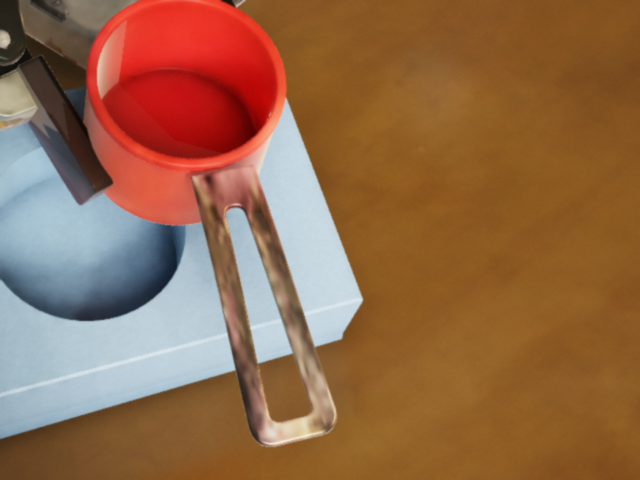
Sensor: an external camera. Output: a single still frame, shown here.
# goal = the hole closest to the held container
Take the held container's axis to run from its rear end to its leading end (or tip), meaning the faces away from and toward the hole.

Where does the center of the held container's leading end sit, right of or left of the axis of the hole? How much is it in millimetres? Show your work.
Leading end at [173, 143], hole at [86, 227]
Gap along the axis ≈ 13.6 mm
Pushed straight in, it lands at [168, 166]
Its miss has a component of 69.9 px right
Scale that way ≈ 3.65 px/mm
Offset = 69.9 / 3.65 = 19.2 mm
So: Right, 19.2 mm

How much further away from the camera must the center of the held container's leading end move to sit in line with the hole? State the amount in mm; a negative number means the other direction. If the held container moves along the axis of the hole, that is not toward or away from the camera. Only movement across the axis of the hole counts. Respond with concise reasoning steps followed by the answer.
Leading end at [173, 143], hole at [86, 227]
Gap along the axis ≈ 13.6 mm
Pushed straight in, it lands at [168, 166]
Its miss has a component of 74.9 px away from the camera
Scale that way ≈ 3.24 px/mm
Offset = 74.9 / 3.24 = 23.1 mm
So: -23.1

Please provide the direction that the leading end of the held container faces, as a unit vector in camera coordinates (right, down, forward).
[-0.19, 0.40, 0.90]

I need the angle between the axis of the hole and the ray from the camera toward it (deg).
25°

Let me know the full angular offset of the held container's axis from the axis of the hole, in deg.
1°
